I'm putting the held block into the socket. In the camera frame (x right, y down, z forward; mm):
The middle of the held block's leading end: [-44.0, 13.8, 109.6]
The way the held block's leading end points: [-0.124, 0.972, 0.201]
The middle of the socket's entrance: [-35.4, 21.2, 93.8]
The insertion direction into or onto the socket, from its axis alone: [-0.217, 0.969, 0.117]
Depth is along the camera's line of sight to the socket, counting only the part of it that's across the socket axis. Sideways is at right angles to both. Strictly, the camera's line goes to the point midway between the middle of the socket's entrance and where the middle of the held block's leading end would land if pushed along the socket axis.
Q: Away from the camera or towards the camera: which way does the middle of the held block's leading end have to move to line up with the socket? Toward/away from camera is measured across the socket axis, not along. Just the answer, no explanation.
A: Towards

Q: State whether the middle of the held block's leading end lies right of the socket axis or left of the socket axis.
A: Left

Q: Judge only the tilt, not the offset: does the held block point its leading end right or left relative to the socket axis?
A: Right

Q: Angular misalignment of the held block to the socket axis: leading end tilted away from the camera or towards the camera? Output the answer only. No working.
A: Away
